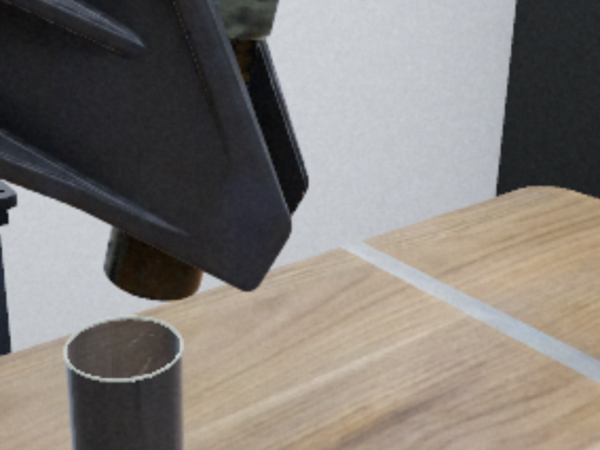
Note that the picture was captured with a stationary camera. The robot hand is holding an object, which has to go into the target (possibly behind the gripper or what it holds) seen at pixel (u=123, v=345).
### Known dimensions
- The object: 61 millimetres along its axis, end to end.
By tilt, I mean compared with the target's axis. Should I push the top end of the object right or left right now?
Left
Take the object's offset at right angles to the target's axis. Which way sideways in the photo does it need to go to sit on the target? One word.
left
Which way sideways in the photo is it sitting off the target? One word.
right
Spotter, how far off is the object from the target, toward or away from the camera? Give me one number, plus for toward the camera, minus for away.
-4 mm
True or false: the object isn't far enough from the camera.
False
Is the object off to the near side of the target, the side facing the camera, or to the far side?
far
